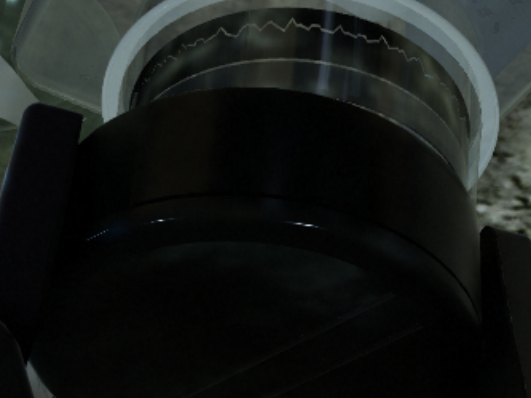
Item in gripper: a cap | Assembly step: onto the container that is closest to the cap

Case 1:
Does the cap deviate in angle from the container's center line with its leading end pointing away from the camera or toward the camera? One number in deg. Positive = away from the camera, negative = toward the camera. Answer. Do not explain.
0
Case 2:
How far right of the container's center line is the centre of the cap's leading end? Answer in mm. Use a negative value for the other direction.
-3
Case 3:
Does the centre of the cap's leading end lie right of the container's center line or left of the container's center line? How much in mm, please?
Left, 3 mm
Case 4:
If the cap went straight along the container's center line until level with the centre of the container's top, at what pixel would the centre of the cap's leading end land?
(269, 199)
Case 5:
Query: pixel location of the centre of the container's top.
(291, 212)
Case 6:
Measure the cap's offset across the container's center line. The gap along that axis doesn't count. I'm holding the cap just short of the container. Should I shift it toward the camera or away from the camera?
I should shift it away from the camera.
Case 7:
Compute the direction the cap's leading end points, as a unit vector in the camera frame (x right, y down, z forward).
[0.04, -0.68, 0.73]
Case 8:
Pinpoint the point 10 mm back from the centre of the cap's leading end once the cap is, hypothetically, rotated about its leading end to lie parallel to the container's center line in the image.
(258, 296)
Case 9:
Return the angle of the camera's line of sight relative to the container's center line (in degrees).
52°
